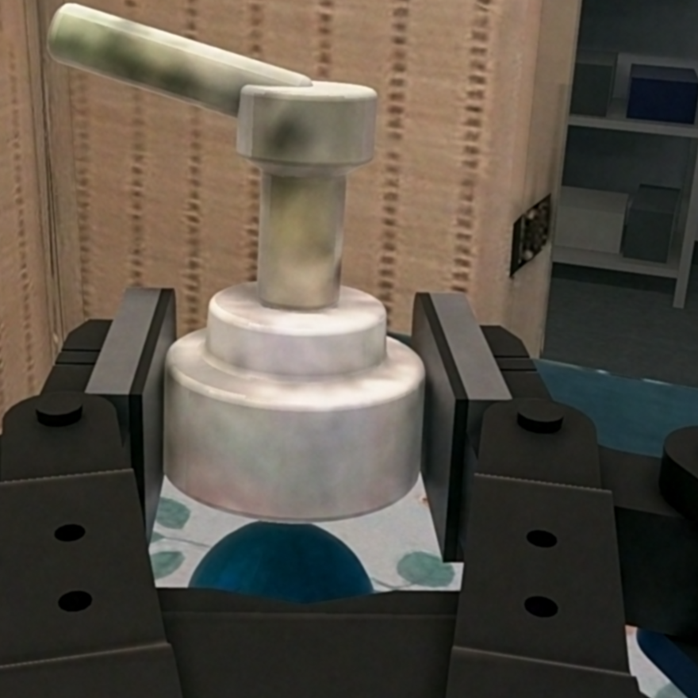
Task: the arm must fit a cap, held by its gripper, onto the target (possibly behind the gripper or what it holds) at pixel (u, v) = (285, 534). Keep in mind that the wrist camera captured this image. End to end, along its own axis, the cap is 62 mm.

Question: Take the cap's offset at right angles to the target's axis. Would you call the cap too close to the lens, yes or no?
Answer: Yes

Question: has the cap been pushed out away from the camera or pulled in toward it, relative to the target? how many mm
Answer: pulled in toward the camera, 4.4 mm

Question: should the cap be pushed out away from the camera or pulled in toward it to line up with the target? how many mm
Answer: pushed out away from the camera, 4.4 mm

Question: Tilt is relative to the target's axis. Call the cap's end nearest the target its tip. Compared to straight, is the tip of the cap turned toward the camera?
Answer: Yes
